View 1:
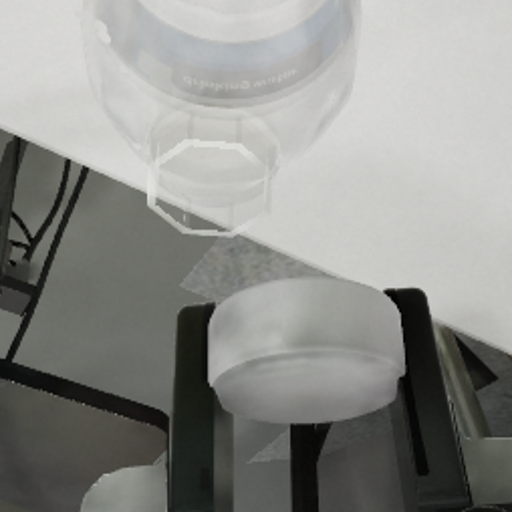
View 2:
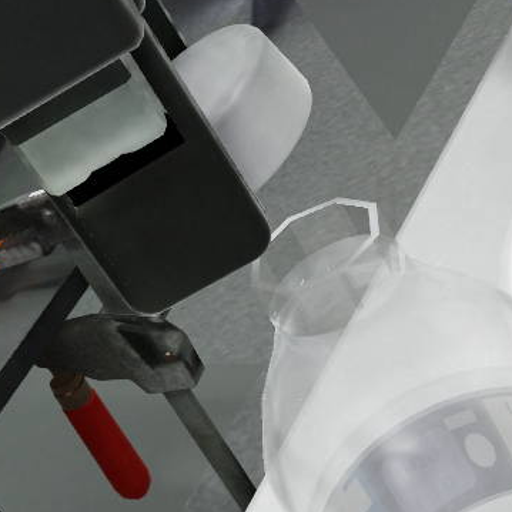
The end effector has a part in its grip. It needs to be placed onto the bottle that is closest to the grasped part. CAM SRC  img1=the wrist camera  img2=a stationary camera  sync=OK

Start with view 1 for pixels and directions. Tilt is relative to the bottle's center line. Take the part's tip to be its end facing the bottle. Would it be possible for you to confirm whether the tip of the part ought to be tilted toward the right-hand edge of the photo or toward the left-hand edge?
It ought to be tilted toward the right-hand edge.
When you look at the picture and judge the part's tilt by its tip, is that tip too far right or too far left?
The tip is too far left.
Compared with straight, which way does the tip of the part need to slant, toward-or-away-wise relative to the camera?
Away from the camera
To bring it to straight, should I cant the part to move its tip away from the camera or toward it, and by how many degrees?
Tip away from the camera, 12°
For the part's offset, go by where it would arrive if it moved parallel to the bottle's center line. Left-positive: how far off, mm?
-16 mm
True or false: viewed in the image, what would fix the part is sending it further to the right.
False
